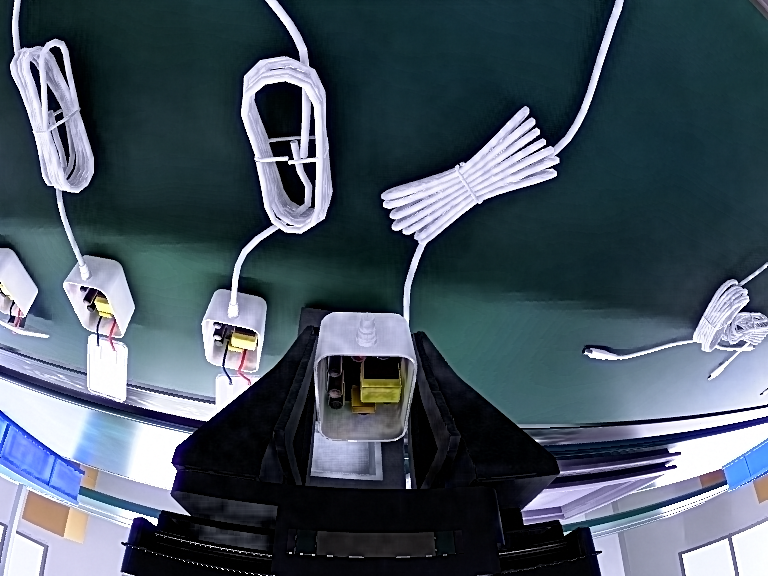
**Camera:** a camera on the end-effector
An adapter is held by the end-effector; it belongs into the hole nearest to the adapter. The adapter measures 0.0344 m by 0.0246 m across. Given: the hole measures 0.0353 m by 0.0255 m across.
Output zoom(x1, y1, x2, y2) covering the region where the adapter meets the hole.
zoom(280, 280, 550, 550)
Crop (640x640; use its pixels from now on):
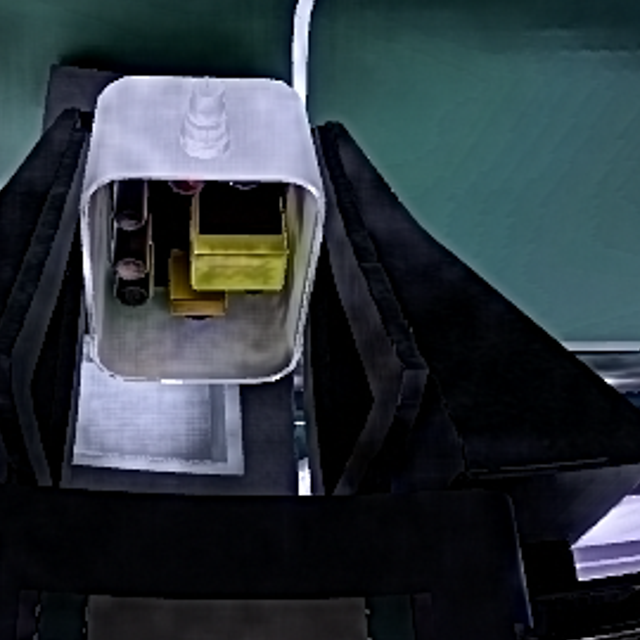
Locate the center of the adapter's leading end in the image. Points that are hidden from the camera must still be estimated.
(193, 329)
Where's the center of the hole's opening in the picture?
(139, 398)
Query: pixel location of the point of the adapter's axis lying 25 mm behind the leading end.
(198, 233)
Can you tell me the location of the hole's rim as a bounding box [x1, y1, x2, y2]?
[46, 331, 226, 463]
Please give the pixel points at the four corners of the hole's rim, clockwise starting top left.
(56, 331), (225, 347), (226, 463), (46, 449)
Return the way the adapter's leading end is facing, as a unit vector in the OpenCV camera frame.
[-0.07, 0.84, 0.53]
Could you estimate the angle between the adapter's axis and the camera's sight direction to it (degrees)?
38.2°
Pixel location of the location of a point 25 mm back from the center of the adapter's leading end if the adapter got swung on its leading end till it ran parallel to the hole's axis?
(221, 265)
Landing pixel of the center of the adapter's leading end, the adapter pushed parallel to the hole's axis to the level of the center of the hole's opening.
(170, 379)
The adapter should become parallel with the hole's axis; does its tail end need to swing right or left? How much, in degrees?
Right, 12.4°
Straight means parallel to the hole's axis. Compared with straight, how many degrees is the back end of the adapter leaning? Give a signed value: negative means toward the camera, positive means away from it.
+10.6°
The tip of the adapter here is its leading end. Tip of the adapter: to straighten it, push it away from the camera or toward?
Away
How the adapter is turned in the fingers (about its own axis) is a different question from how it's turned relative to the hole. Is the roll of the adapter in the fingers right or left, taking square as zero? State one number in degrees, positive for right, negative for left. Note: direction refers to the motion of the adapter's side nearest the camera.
+1.5
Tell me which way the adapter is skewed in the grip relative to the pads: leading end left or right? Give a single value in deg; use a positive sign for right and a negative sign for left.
+0.5
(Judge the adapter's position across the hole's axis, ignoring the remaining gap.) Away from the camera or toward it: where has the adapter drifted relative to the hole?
Away from it
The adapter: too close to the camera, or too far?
Too far
